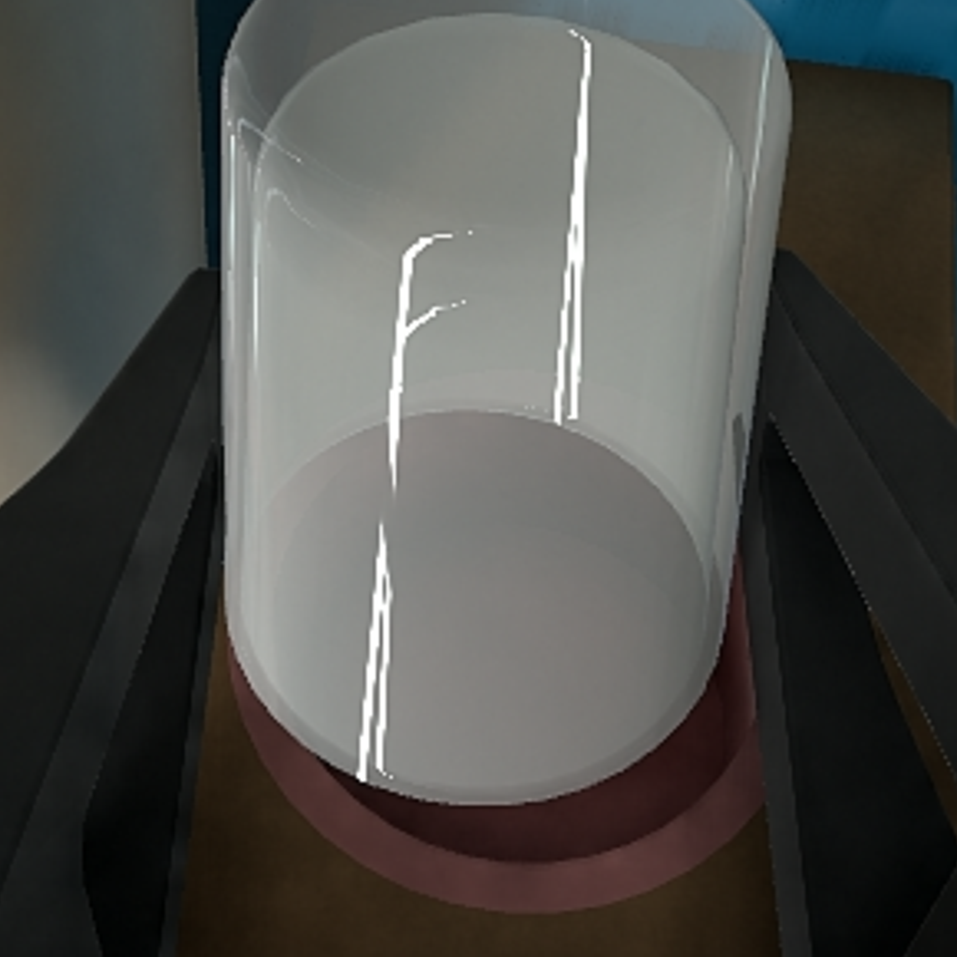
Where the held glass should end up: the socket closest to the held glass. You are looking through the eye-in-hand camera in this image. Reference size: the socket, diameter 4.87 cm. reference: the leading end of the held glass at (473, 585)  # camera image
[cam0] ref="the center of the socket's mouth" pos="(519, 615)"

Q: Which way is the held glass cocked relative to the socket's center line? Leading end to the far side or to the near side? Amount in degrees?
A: near side, 10.6°
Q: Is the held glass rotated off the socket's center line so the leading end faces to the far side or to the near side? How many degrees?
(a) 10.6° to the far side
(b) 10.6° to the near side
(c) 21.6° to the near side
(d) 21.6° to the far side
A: b
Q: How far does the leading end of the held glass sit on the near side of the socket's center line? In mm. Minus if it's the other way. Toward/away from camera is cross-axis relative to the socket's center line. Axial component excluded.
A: 0
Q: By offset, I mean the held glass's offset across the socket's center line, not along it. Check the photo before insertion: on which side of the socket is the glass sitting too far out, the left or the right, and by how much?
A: The left, 5 mm
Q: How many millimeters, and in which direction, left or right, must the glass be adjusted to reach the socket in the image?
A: 5 mm, right
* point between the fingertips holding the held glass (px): (486, 309)
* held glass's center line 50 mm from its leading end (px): (500, 188)
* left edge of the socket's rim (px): (275, 586)
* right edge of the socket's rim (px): (768, 646)
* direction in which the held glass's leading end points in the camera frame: [0.00, 0.69, 0.72]
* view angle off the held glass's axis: 36.2°
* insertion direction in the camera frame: [0.01, 0.55, 0.84]
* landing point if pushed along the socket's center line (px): (471, 608)
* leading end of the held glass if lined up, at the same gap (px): (522, 592)
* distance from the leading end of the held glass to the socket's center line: 5 mm
